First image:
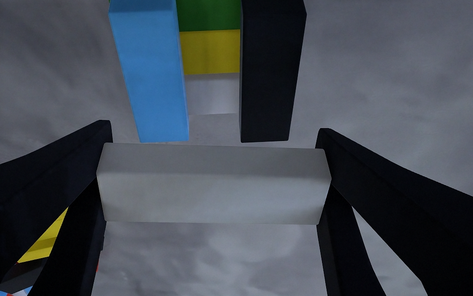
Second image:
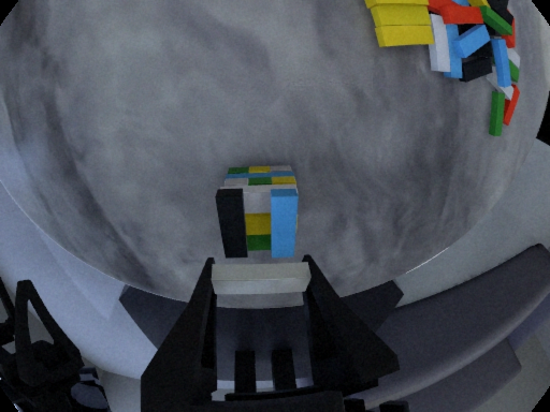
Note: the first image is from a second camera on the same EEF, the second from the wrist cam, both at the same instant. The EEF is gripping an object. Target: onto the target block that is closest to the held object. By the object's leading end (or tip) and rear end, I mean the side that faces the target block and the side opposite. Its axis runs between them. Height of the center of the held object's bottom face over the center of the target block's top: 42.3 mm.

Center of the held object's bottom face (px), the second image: (260, 271)
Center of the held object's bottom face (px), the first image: (214, 169)
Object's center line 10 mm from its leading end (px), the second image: (261, 287)
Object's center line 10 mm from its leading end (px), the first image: (214, 200)
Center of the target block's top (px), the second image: (258, 226)
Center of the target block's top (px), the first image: (210, 53)
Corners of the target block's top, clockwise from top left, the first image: (178, 31), (240, 30), (239, 73), (183, 75)
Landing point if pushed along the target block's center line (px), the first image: (210, 54)
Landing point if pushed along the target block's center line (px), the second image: (258, 225)
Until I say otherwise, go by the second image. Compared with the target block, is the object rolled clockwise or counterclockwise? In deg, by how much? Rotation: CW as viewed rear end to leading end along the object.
Clockwise, 4°
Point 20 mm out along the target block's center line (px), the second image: (258, 245)
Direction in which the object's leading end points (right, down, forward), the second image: [-0.10, -0.67, 0.74]
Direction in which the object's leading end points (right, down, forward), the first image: [-0.03, -0.66, 0.75]
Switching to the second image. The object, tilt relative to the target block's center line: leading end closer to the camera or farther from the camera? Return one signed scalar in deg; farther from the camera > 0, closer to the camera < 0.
-10
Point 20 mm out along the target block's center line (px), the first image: (212, 102)
